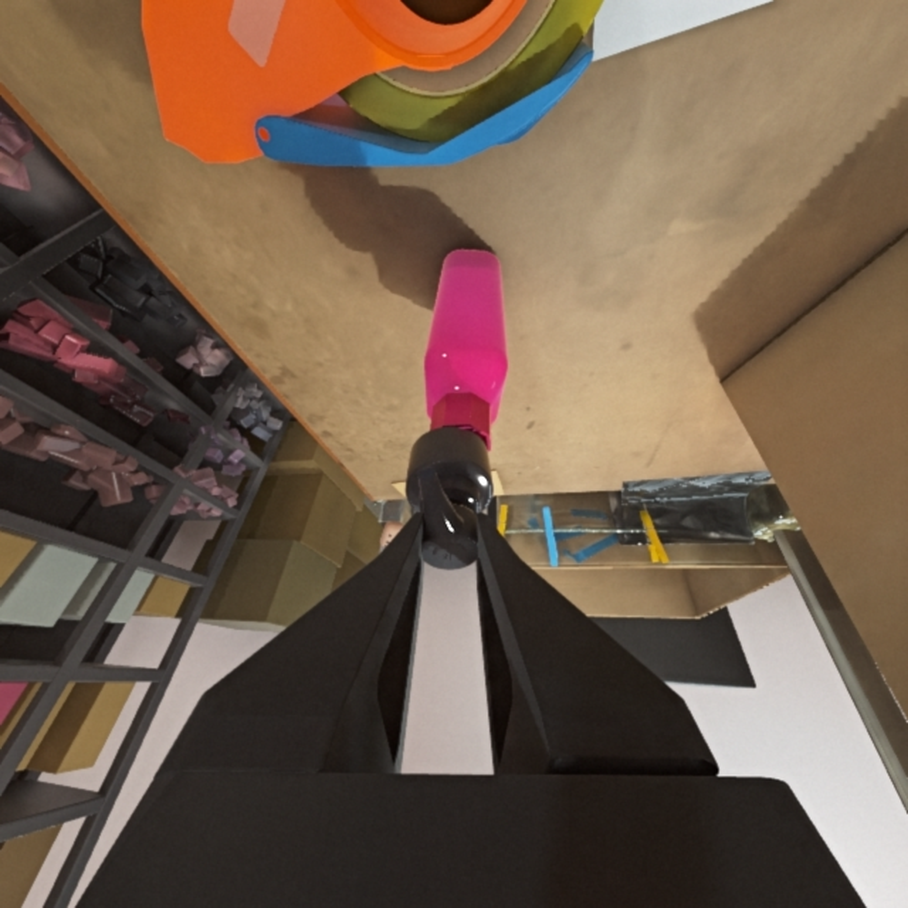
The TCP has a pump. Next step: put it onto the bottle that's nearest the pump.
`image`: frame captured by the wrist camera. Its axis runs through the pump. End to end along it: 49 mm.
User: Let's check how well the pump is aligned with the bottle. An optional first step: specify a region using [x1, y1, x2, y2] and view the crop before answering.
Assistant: [350, 390, 620, 660]
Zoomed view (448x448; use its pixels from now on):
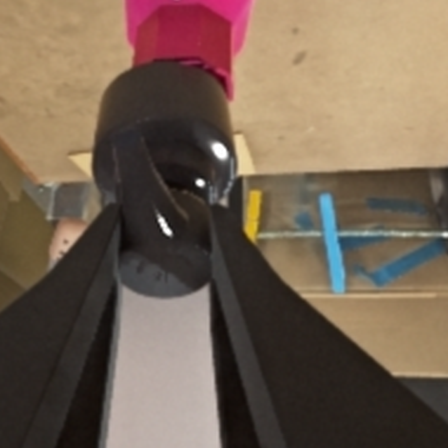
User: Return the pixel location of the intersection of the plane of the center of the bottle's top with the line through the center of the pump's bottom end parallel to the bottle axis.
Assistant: (166, 88)
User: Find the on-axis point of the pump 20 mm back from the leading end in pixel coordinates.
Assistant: (164, 167)
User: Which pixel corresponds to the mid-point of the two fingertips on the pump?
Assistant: (165, 225)
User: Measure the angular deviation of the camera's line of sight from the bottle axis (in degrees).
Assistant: 54.0
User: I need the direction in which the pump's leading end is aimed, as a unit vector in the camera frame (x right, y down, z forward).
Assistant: [-0.02, -0.60, 0.80]
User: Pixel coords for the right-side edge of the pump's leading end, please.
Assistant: (229, 118)
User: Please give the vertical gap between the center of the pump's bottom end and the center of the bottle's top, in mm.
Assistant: 9
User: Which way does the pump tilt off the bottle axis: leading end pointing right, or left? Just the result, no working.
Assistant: left
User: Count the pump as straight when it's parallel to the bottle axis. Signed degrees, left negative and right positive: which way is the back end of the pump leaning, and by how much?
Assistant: +3.7°
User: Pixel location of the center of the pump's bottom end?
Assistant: (164, 116)
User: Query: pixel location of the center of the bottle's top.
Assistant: (183, 89)
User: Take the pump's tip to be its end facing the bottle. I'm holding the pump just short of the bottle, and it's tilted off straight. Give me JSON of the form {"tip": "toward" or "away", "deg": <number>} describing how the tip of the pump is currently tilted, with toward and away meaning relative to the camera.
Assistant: {"tip": "away", "deg": 18.9}
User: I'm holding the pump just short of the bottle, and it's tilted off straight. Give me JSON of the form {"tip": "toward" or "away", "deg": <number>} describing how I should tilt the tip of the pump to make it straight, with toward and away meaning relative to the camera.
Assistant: {"tip": "toward", "deg": 18.9}
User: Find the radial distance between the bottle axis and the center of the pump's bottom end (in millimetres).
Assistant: 5
